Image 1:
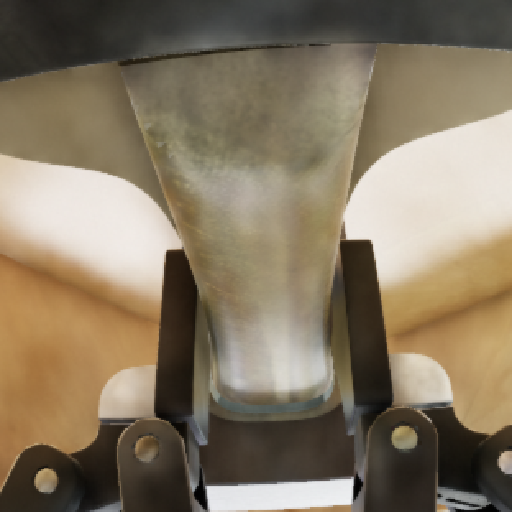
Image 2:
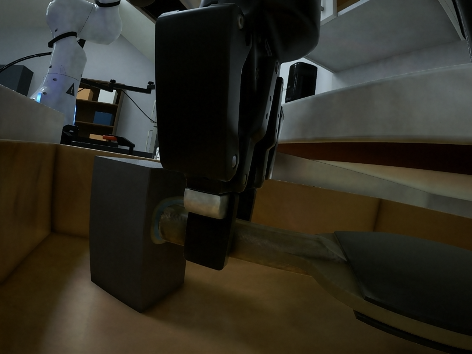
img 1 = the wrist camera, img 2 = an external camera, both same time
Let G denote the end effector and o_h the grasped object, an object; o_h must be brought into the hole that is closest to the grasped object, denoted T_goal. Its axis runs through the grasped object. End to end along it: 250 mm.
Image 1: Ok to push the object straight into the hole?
Yes. It's lined up and straight, so push it straight in.

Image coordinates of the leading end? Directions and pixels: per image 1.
(270, 368)

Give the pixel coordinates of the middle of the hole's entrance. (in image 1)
(270, 370)

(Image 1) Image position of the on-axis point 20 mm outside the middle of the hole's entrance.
(269, 338)

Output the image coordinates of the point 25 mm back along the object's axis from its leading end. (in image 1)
(268, 326)

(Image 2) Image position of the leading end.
(173, 219)

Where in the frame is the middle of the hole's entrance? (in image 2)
(172, 219)

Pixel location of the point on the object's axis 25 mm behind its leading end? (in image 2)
(209, 230)

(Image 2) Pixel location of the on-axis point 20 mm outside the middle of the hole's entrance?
(200, 227)

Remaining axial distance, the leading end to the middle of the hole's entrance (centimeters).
0.09 cm

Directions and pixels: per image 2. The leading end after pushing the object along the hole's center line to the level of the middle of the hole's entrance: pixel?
(171, 219)

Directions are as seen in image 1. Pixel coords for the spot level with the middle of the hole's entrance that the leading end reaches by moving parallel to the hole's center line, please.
(270, 370)

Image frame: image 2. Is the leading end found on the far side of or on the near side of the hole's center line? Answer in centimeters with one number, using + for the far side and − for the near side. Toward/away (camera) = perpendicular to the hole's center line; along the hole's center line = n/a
-0.01

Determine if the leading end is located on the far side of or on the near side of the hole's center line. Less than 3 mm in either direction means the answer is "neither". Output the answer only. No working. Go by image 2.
neither

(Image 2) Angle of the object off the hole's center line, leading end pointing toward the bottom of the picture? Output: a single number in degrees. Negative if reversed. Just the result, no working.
1
